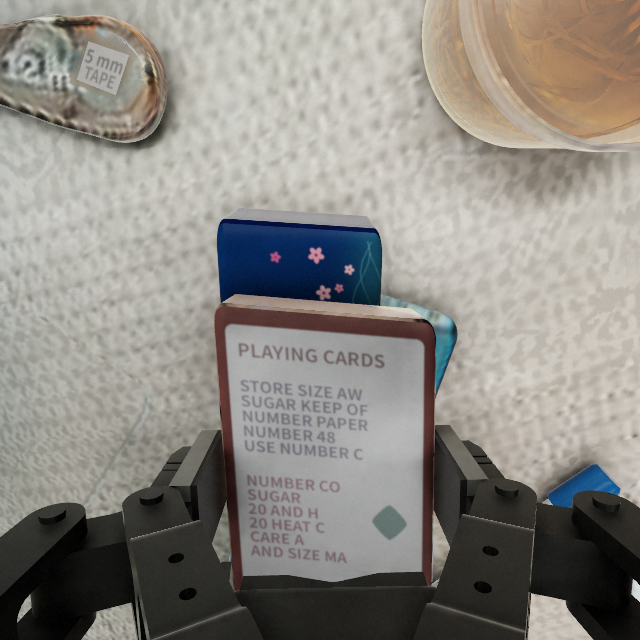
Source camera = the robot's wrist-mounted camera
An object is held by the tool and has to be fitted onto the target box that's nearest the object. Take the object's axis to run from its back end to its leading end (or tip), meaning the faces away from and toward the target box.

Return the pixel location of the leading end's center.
(325, 473)

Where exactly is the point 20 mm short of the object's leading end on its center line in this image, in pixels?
(326, 505)

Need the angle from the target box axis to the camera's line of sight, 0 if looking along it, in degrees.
36 degrees

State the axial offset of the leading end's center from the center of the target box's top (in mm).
14.1 mm

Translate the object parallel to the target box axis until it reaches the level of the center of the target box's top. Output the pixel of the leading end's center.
(326, 449)

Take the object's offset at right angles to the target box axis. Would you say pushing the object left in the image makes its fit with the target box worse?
No

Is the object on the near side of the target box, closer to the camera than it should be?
Yes

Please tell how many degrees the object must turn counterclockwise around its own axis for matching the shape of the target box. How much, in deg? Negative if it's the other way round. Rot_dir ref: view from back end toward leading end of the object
-1

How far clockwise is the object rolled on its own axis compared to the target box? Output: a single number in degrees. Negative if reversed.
-1

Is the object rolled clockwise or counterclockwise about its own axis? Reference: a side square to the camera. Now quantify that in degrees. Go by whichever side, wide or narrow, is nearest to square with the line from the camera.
clockwise, 1 degree

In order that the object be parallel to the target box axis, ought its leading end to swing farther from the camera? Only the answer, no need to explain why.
no
